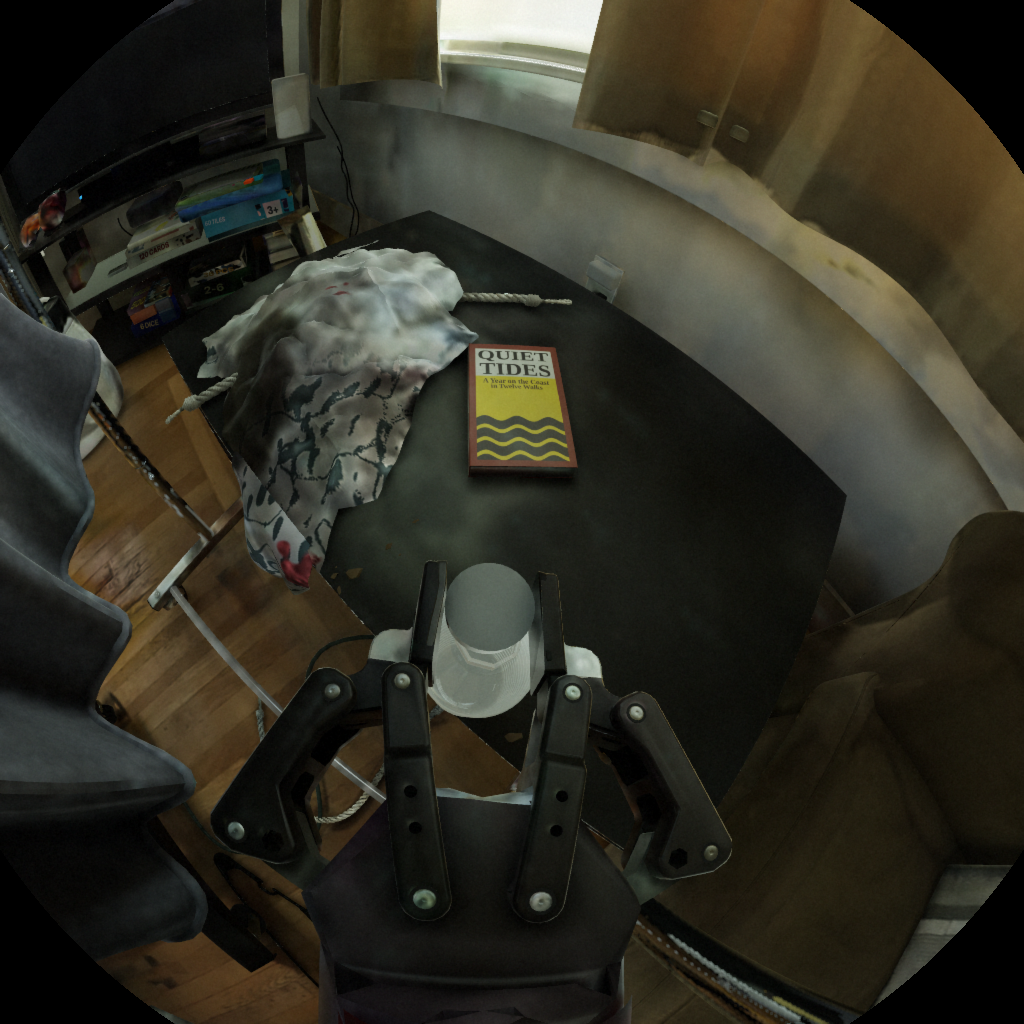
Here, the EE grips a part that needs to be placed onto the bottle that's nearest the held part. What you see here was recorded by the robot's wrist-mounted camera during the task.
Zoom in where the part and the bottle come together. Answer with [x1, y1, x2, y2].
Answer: [390, 530, 590, 730]
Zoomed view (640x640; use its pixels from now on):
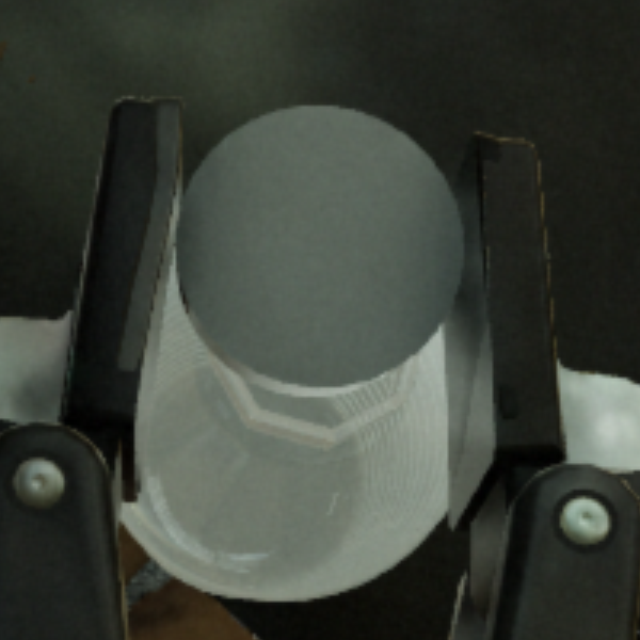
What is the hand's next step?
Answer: Swing the part's upper end 3.8 degrees up in the image, pivoting on its leading end. Move the part 1.4 mm right and 7.0 mm down in the image. Then guide it straight on.
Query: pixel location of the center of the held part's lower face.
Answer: (310, 264)
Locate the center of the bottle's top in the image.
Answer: (319, 333)
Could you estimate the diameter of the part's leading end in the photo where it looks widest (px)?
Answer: 268 px
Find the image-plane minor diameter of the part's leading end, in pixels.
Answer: 258 px
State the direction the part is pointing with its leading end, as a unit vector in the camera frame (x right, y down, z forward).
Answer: [-0.14, 0.40, 0.91]
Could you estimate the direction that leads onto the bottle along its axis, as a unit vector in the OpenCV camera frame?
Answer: [-0.15, 0.46, 0.88]
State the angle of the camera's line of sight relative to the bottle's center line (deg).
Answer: 12.4 degrees
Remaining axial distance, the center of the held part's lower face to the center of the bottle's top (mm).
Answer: Can't tell exactly when looking along the axis: probably 0 to 8 mm. A side view would help.
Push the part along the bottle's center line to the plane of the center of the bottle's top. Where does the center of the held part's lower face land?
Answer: (307, 272)
